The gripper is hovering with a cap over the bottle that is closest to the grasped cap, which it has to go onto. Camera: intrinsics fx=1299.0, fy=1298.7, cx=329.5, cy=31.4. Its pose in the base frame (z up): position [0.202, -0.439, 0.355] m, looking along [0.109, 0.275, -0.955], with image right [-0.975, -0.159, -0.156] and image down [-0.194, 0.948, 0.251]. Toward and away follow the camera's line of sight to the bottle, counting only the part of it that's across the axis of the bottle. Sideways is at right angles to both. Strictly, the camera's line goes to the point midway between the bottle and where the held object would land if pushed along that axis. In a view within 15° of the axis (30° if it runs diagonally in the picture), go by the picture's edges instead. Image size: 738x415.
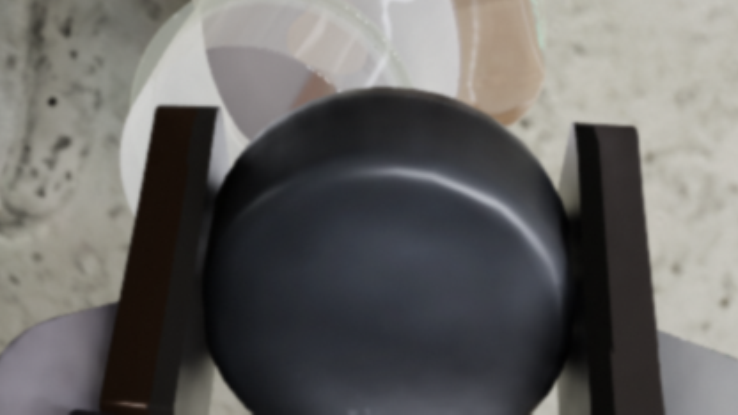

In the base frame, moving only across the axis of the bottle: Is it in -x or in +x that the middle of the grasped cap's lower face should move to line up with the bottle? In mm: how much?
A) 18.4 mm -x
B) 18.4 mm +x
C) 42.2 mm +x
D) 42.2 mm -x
B
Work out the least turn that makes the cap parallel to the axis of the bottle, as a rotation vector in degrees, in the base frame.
[7, 6, 0]
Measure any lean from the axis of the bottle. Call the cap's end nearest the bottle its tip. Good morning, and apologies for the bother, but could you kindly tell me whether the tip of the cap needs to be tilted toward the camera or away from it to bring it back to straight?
Away
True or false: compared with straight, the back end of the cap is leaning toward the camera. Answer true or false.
false
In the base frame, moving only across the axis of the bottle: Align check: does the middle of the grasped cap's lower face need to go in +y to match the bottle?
no
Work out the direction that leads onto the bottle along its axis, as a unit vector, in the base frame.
[0.00, 0.00, -1.00]
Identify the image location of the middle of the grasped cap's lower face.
(388, 242)
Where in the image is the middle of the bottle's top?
(244, 172)
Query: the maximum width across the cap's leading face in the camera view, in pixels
353 px
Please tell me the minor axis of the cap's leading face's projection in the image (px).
299 px
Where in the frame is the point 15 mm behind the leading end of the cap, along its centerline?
(384, 321)
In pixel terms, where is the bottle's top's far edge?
(198, 281)
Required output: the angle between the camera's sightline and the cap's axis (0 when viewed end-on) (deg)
32°
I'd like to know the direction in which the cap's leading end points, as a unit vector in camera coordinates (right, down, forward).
[0.07, -0.39, 0.92]
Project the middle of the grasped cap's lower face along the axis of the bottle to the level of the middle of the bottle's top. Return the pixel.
(393, 224)
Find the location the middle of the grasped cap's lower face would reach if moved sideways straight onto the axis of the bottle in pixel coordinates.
(233, 189)
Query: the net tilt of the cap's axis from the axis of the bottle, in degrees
10°
